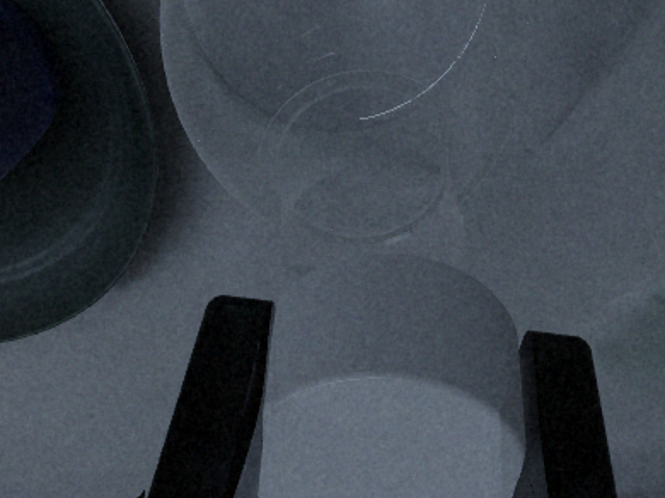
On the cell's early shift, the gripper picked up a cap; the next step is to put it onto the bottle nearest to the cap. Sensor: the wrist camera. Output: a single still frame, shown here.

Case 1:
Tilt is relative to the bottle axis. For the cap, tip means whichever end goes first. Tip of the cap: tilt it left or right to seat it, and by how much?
Left by 8°
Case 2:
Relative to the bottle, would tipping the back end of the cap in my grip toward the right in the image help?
Yes
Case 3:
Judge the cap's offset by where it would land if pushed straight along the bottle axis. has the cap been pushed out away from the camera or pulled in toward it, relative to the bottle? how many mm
pulled in toward the camera, 2.0 mm
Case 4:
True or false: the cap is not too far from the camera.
True
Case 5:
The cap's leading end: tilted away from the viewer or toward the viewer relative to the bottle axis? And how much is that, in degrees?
toward, 1°
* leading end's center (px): (390, 354)
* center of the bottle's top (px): (364, 180)
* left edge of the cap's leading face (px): (266, 359)
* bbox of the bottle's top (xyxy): [256, 75, 471, 267]
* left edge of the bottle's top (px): (258, 194)
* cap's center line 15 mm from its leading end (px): (384, 455)
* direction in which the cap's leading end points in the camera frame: [0.06, -0.74, 0.68]
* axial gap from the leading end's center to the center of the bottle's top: 42.1 mm
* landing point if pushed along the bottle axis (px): (365, 168)
